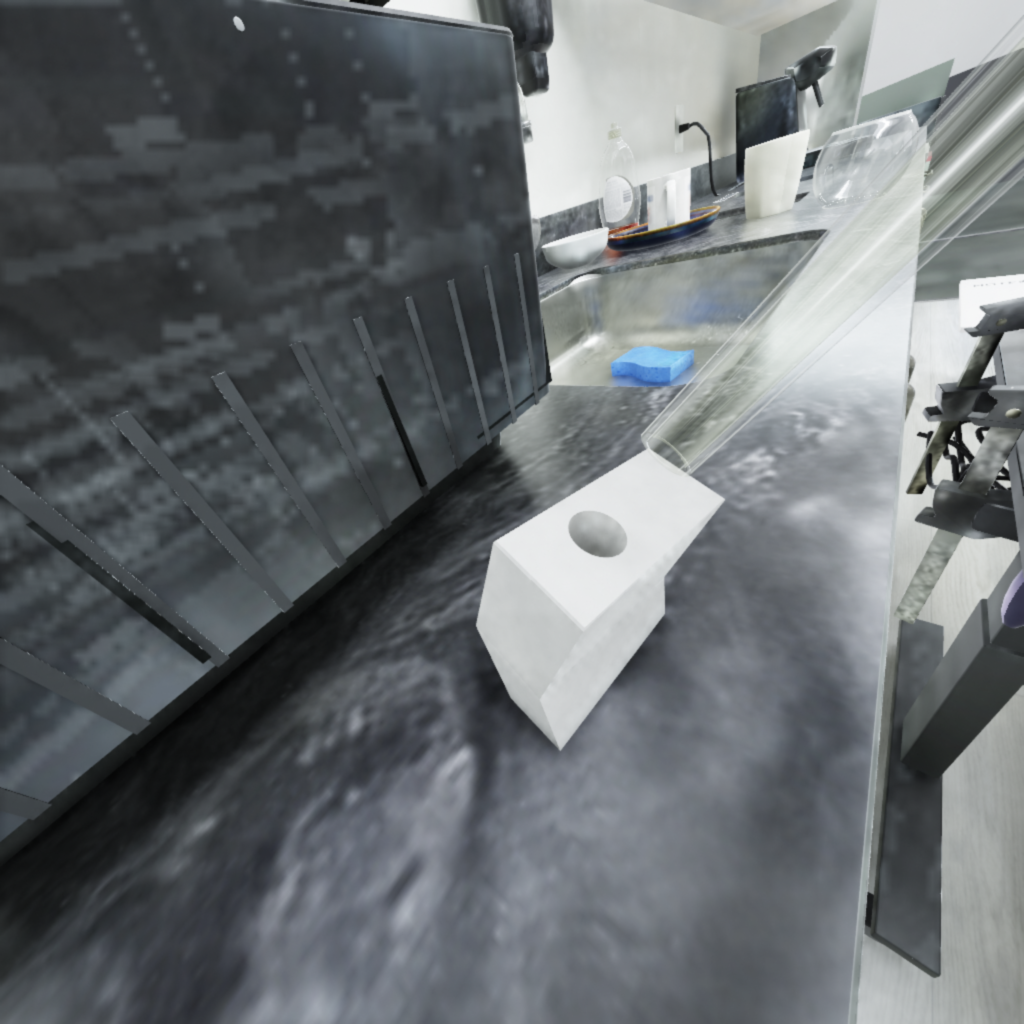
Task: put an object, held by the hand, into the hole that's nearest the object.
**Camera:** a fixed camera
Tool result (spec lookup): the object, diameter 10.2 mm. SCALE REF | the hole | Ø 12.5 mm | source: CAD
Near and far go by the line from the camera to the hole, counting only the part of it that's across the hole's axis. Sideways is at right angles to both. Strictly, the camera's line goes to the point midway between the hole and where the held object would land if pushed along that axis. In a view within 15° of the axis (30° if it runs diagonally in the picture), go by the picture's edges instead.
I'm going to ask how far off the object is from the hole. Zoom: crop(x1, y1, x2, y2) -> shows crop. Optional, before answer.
crop(520, 240, 970, 690)
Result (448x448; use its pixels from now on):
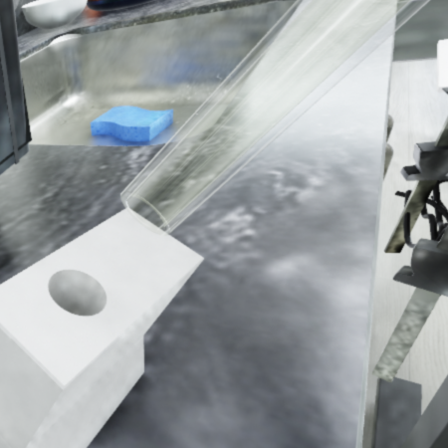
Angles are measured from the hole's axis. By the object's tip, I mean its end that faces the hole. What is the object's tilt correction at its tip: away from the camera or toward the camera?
The tip needs 10° away from the camera.
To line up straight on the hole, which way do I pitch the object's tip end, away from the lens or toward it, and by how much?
Away from the lens, 10°
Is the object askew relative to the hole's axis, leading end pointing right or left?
Left
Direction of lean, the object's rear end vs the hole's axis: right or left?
Right
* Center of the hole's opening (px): [77, 291]
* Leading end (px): [144, 213]
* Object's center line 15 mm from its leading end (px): [220, 138]
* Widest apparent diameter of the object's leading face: 63 px
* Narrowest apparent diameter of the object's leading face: 22 px
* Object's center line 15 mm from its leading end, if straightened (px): [192, 128]
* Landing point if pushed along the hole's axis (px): [96, 298]
